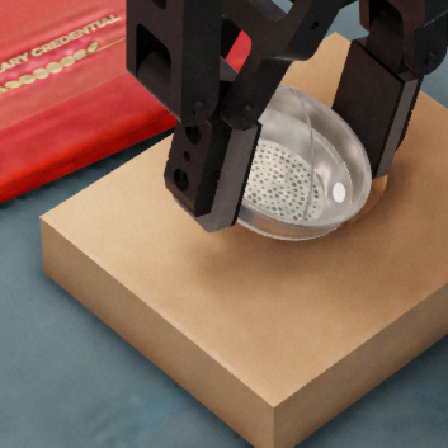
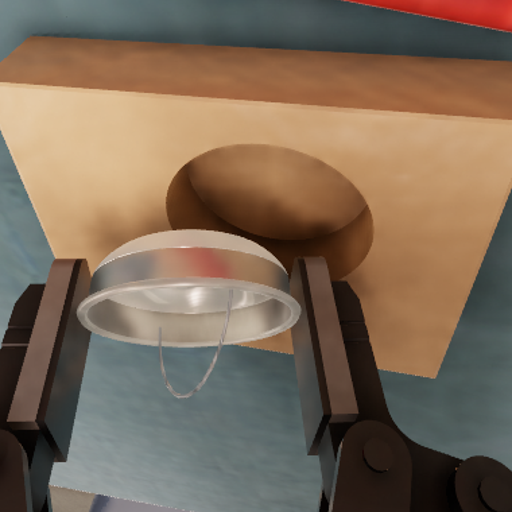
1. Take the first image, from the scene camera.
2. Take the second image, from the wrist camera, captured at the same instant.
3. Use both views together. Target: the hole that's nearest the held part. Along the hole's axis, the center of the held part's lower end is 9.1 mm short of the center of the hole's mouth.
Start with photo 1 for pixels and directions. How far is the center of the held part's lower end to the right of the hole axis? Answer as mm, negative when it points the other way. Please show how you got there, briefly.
Leading end at (267, 185), hole at (297, 170)
Gap along the axis ≈ 9.1 mm
Pushed straight in, it lands at (267, 208)
Its miss has a component of 29.9 px left
Scale that way ≈ 3.47 px/mm
Offset = 29.9 / 3.47 = 8.6 mm
So: -8.6
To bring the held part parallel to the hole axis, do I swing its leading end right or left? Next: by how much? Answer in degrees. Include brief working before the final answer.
Leading end at (267, 185)
30 mm back along its center line: (307, 119)
If it were straight, that would be at (268, 108)
The difference has a component of 39.1 px right
At about 3.64 px/mm, that's 39.1 / 3.64 = 10.7 mm
Its back end leans asin(10.7 / 30) = 21° that way, so its leading end points left
So: Right, 21 degrees
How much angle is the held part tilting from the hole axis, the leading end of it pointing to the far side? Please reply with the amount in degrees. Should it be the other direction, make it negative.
4
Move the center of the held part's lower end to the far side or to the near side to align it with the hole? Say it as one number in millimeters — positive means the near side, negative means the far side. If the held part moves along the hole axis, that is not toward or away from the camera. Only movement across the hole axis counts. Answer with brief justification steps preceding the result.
Photo 1: leading end at (267, 185), hole at (297, 170)
Photo 2: leading end at (191, 258), hole at (265, 225)
Let g be the gap along the axis, d the offset away from photo 1's camera, and s the offset to the right in photo 1
s ≈ -8.6 mm
In photo 1 it looks -4.6 mm out along the axis: 0.72 g + 0.7 d + 0.01 s = -4.6
In photo 2 it looks 12.1 mm out along the axis: 0.75 g - 0.54 d + 0.38 s = 12.1
Solving: g = 9.1 mm, d = -15.8 mm
So: -15.8
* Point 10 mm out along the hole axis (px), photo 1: (298, 145)
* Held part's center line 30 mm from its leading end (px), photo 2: (189, 391)
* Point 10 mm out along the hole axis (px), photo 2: (259, 257)
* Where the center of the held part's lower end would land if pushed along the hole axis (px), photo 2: (201, 231)
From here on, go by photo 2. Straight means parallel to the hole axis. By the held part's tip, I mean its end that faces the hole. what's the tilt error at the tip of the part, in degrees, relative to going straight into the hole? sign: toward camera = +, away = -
+14°
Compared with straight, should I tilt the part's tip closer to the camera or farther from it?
Farther from the camera.
